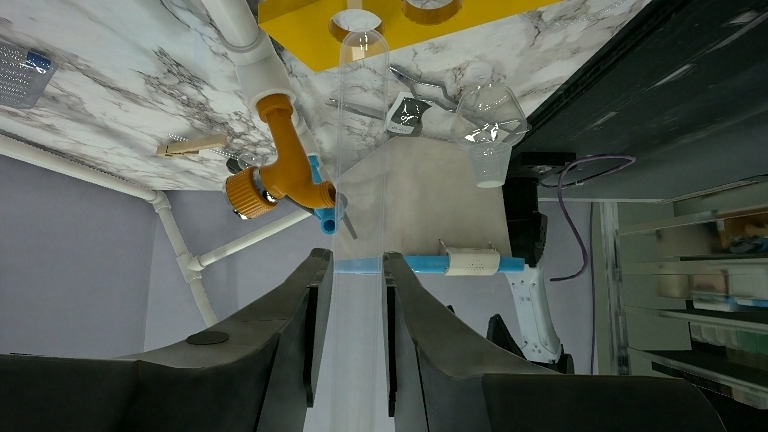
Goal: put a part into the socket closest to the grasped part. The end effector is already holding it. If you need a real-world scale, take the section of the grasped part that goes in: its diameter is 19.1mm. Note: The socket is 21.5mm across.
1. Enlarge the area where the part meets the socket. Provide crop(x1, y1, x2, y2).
crop(210, 0, 440, 230)
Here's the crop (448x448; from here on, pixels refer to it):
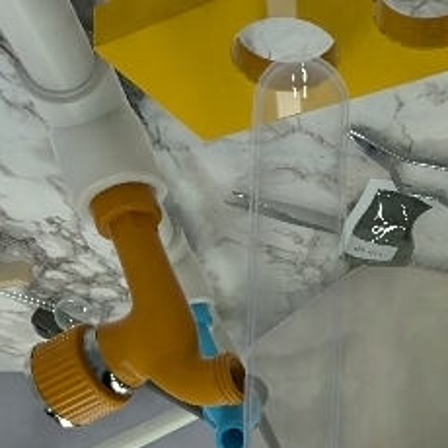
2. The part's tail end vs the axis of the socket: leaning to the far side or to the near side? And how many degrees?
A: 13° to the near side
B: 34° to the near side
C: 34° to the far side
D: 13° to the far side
D
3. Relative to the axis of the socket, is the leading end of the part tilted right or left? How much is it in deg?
Right, 1°
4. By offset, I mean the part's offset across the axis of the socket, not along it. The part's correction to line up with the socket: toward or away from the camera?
Away
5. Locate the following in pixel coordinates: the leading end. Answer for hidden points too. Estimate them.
[303, 58]
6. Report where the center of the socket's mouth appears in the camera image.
[285, 57]
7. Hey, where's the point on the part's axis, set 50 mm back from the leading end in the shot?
[295, 308]
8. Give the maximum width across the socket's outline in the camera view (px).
106 px
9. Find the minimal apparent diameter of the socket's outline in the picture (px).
71 px
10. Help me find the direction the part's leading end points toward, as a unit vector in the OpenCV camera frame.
[0.04, -1.00, -0.07]
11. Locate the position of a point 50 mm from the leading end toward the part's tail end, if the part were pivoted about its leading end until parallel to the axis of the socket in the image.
[301, 296]
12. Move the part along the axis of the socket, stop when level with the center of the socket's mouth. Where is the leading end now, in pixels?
[303, 42]
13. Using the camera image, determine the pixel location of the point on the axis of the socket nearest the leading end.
[285, 72]
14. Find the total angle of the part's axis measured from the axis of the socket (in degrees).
13°
